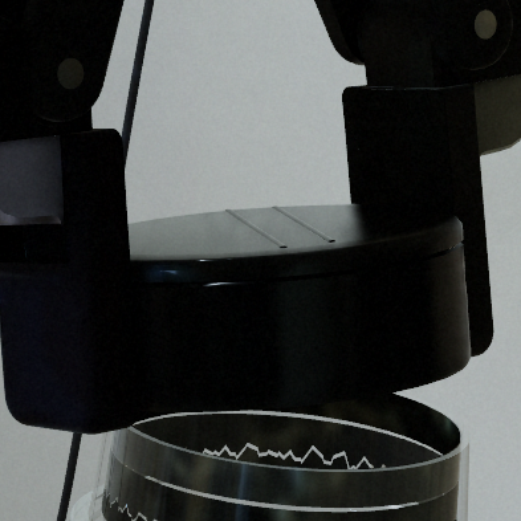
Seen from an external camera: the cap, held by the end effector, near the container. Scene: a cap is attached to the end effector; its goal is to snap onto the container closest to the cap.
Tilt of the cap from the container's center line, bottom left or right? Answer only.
right

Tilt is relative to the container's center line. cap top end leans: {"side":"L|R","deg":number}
{"side":"L","deg":10}

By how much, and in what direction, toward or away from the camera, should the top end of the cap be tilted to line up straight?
5° toward the camera

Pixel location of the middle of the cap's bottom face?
(266, 374)

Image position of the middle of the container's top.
(289, 418)

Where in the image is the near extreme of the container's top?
(284, 469)

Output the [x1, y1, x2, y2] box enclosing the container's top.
[106, 369, 469, 472]

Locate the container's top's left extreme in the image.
(105, 400)

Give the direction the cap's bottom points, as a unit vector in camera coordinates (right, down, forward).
[0.07, 0.99, 0.15]

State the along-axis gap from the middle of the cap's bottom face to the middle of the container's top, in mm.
5.3

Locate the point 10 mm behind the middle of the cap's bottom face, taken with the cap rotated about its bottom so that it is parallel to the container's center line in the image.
(272, 301)

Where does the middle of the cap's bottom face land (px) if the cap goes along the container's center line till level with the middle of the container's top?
(262, 412)
